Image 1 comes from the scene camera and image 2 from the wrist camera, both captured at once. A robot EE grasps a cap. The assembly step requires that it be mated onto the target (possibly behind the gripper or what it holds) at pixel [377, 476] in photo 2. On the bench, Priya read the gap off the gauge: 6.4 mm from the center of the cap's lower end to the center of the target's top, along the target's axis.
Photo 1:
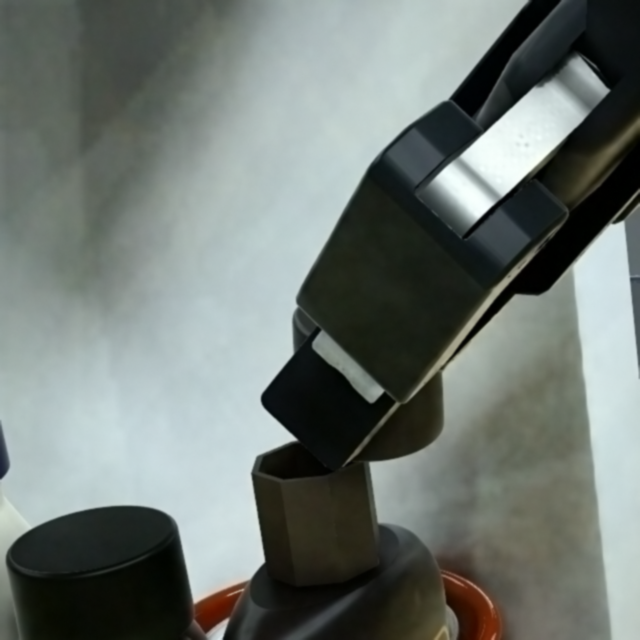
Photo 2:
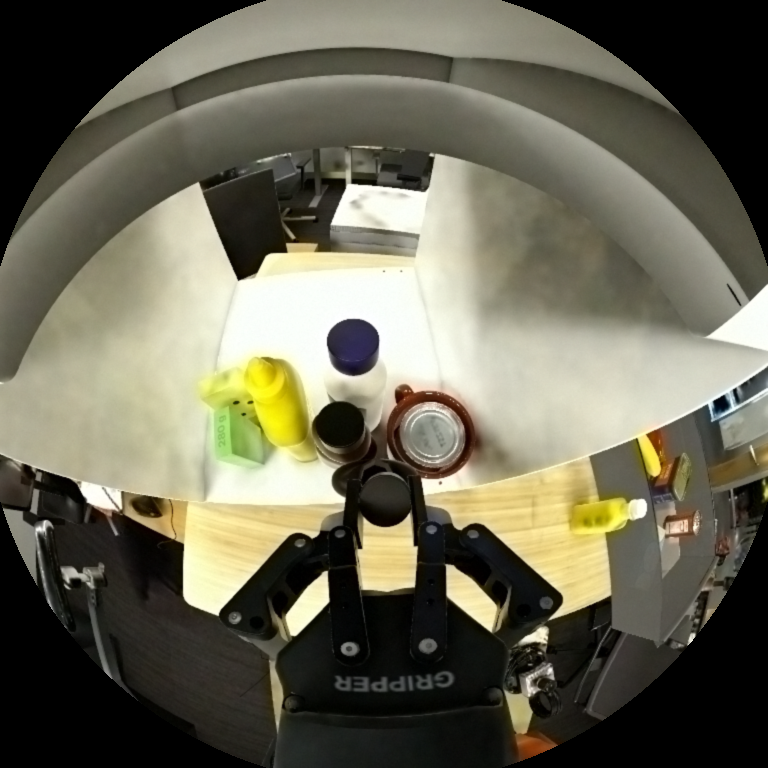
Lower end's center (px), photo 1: (370, 426)
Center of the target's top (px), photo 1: (309, 458)
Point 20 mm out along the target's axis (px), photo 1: (295, 368)
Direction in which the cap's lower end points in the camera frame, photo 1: [0.07, 0.90, 0.43]
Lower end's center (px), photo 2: (385, 495)
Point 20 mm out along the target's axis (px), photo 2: (378, 472)
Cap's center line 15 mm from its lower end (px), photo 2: (385, 498)
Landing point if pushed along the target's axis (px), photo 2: (385, 495)
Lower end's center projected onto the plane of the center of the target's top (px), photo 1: (375, 455)
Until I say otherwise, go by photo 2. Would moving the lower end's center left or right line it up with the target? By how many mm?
5.1 mm left
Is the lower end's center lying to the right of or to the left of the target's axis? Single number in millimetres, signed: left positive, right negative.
-5.1
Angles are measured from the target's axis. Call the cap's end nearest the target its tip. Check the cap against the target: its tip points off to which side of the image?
Right
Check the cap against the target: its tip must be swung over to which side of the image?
Left
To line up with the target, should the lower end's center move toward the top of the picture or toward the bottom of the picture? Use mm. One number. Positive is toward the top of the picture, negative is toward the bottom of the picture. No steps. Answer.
13.1
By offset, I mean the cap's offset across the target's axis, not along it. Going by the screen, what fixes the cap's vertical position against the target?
Bring it higher
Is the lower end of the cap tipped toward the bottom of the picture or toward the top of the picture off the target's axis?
Up
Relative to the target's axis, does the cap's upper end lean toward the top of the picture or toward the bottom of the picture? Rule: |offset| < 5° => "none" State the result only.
Down
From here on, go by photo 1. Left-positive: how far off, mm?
-13.5 mm
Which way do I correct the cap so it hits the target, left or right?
left
